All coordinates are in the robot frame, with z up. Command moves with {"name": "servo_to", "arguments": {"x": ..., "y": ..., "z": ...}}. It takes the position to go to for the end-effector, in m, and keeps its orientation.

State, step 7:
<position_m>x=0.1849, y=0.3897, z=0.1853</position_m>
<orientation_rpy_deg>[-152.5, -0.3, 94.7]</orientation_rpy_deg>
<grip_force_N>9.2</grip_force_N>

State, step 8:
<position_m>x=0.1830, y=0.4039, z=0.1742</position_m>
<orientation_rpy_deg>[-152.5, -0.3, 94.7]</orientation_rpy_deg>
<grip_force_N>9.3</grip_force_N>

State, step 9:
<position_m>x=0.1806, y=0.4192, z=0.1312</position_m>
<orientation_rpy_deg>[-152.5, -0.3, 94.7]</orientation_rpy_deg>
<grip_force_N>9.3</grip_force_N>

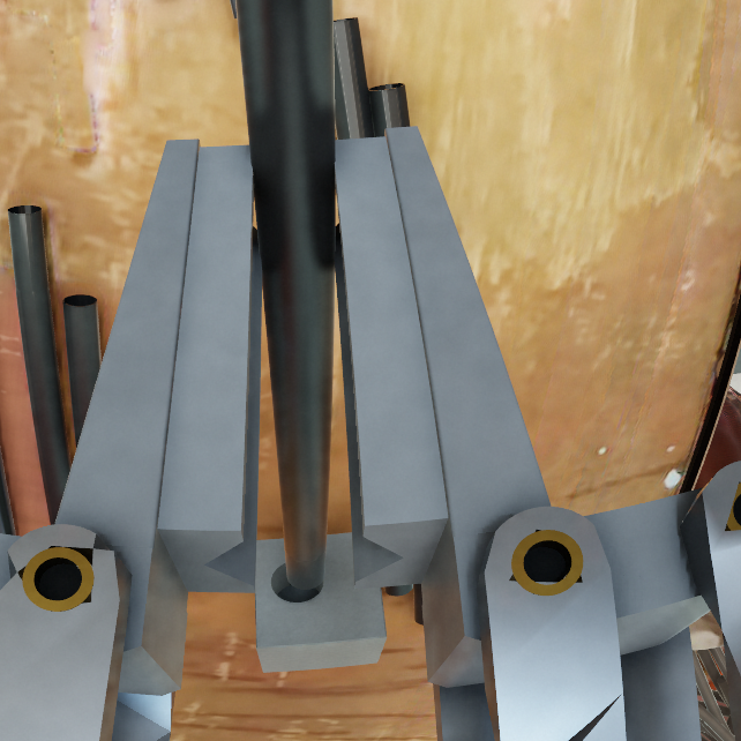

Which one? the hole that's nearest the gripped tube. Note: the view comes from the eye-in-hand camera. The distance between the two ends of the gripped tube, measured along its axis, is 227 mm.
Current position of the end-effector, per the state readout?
x=0.1806, y=0.4192, z=0.1312
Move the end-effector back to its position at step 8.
{"name": "servo_to", "arguments": {"x": 0.1830, "y": 0.4039, "z": 0.1742}}
